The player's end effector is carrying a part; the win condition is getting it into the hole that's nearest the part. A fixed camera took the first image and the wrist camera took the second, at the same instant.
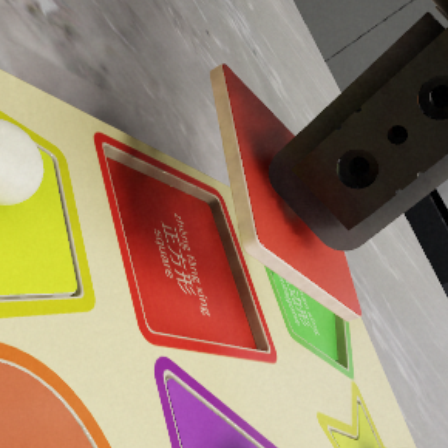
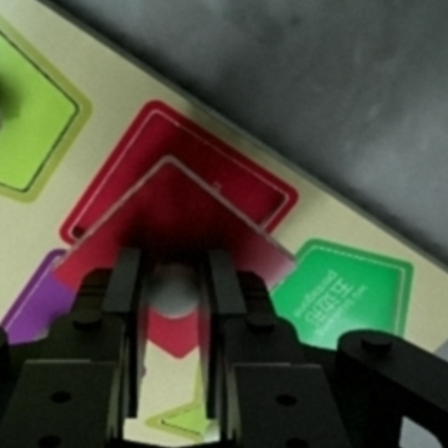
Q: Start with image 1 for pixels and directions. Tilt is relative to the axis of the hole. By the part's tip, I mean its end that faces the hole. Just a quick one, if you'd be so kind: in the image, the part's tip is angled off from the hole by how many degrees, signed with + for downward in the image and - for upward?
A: -5°
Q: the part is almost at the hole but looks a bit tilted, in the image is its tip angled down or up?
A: its tip is angled up.
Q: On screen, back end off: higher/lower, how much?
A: Lower, 5°
